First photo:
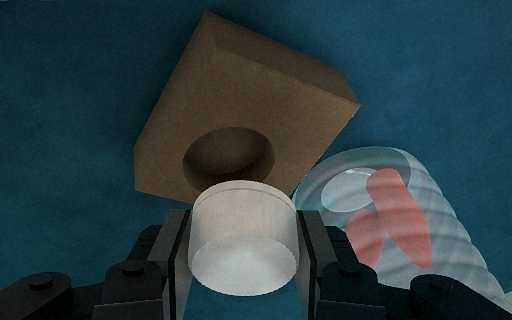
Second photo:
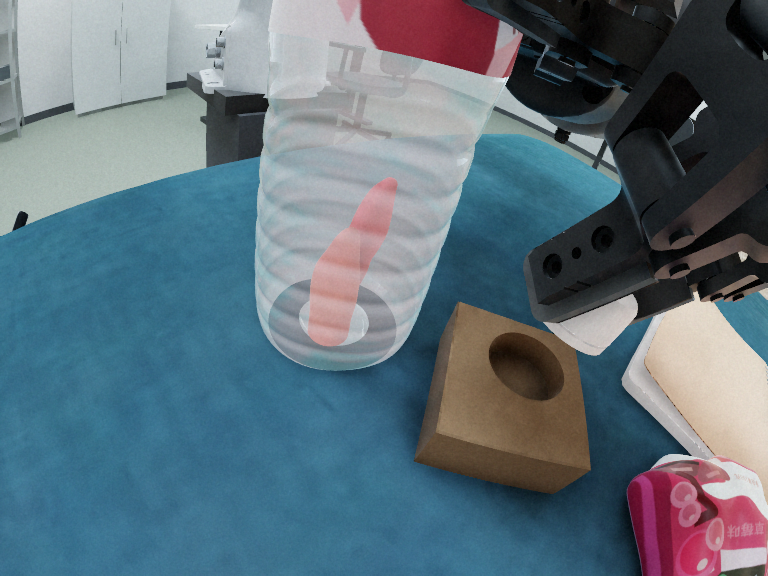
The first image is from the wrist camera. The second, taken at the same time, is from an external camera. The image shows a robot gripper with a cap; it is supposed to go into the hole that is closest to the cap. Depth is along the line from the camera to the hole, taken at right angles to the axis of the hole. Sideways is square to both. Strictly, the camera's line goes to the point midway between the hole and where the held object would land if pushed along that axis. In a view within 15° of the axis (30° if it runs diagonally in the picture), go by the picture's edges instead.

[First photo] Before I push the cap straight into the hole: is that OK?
Not yet. Swing the cap's tail end 11° to the right and 2° away from the viewer, pivoting on its leading end. Shift the cap 0.6 mm to the left and 2.1 mm away from the viewer. Then push it straight in.
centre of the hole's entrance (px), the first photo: x=229, y=163
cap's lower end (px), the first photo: x=244, y=214
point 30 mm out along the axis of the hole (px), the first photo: x=245, y=227
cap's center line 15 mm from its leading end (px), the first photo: x=244, y=252
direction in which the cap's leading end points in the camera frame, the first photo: [-0.01, -0.67, 0.74]
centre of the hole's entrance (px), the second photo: x=527, y=364
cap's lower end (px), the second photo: x=566, y=320
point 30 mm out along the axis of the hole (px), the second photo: x=568, y=309
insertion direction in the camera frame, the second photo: [-0.21, 0.74, 0.64]
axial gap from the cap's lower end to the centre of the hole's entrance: 26.6 mm
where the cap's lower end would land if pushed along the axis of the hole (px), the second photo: x=529, y=369
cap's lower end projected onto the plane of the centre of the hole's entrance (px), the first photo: x=230, y=158
